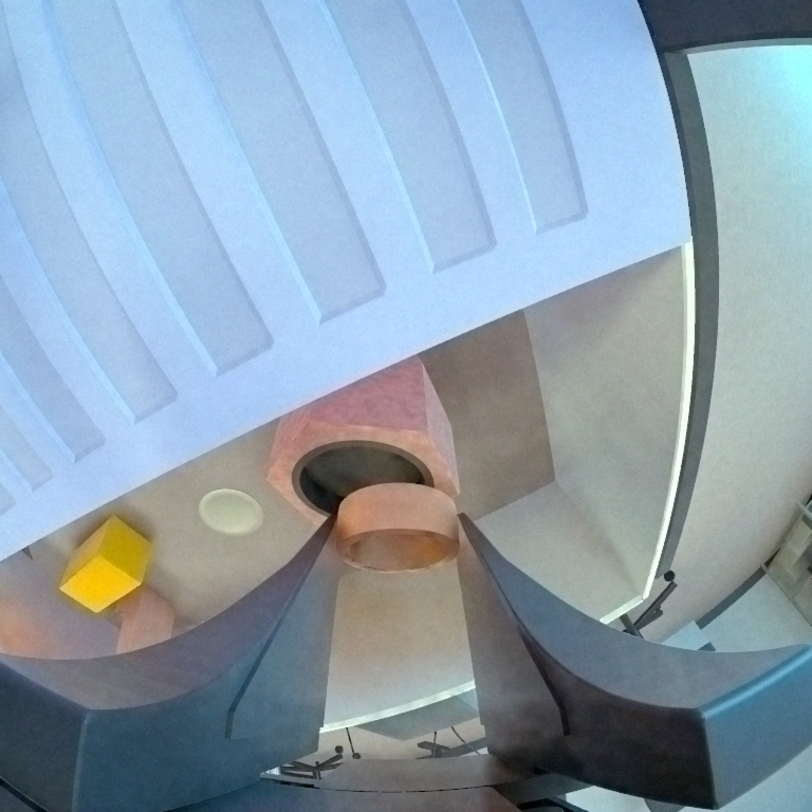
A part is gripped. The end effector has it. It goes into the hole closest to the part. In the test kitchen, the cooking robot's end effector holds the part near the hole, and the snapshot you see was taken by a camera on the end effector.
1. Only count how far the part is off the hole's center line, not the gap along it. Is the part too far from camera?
Yes
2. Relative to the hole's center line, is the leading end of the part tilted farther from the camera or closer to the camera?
Closer
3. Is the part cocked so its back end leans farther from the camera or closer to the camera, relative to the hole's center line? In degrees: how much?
Farther, 5°
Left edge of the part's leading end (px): [338, 511]
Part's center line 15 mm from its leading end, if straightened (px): [397, 550]
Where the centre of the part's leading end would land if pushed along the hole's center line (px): [397, 506]
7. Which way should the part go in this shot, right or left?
It should go left.
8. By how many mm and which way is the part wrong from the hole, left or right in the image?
12 mm right
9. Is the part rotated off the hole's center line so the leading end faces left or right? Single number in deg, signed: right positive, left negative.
-1
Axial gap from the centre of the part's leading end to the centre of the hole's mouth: 3 mm
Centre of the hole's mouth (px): [362, 488]
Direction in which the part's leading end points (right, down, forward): [-0.02, -0.73, 0.68]
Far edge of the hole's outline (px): [363, 520]
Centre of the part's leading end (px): [397, 512]
